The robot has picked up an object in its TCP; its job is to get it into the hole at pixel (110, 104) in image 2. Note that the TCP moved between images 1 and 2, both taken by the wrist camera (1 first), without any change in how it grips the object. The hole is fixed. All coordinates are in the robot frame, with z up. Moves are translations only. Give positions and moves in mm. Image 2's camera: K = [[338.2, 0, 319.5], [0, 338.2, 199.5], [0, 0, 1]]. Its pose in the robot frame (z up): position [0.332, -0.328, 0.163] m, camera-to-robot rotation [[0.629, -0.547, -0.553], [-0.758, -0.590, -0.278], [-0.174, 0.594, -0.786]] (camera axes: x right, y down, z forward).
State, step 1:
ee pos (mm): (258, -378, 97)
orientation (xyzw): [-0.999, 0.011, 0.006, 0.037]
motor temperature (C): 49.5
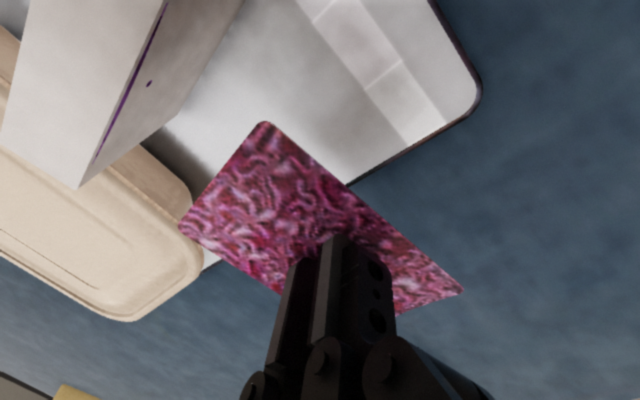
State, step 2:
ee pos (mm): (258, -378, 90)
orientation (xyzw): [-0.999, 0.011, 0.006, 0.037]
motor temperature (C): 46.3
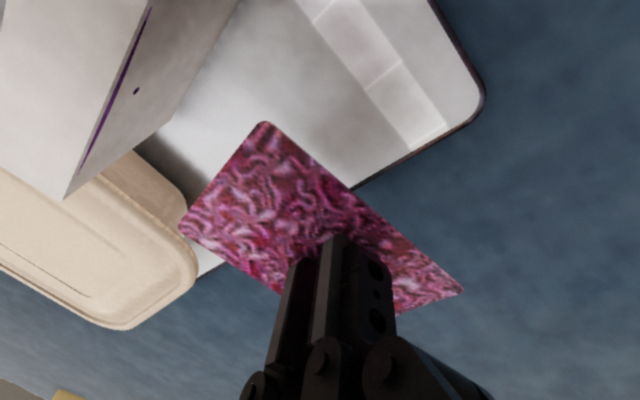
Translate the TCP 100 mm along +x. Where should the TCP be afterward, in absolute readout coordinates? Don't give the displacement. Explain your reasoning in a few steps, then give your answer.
Now at (258, -378, 90)
Move by (100, 0, 0)
x: 258 + 100 = 358
y: -378 + 0 = -378
z: 90 + 0 = 90
=> (358, -378, 90)
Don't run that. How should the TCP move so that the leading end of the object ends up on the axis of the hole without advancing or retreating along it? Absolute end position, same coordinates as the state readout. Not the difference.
(257, -378, 89)
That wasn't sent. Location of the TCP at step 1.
(258, -378, 97)
